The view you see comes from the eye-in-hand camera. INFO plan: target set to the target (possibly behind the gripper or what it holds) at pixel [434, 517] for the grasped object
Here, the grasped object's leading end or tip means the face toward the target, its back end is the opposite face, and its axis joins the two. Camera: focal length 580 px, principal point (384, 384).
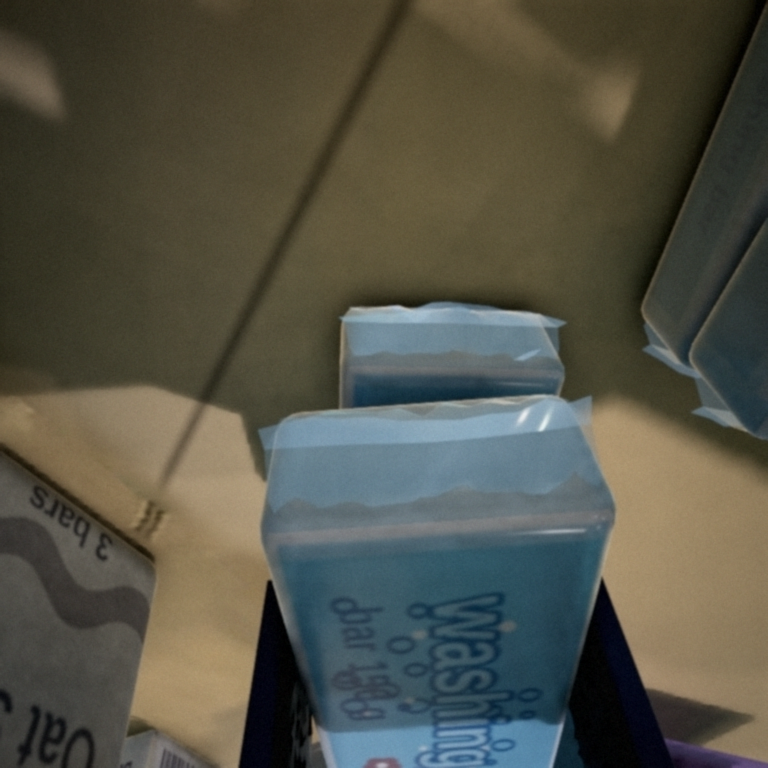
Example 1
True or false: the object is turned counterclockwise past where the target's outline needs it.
True
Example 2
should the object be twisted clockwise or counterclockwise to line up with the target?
clockwise
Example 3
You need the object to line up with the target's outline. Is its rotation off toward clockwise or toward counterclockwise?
It's off toward counterclockwise.
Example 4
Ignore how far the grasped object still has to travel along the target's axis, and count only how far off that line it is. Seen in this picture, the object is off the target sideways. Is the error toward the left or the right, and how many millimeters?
Toward the left, 3 mm
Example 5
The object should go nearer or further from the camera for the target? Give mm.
Further, 11 mm.
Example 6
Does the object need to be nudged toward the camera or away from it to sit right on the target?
Away from it
